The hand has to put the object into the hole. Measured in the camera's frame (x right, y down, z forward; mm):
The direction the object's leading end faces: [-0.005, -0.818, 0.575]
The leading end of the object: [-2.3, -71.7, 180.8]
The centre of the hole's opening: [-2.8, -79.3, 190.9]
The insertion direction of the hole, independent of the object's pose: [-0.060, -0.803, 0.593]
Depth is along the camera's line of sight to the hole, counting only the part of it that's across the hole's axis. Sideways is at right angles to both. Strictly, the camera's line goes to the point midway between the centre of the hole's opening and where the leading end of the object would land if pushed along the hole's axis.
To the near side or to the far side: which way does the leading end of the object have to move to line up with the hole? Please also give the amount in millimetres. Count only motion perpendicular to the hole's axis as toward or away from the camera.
4 mm to the far side
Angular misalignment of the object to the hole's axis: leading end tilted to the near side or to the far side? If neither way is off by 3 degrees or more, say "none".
none
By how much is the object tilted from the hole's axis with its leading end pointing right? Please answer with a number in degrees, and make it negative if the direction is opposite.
3
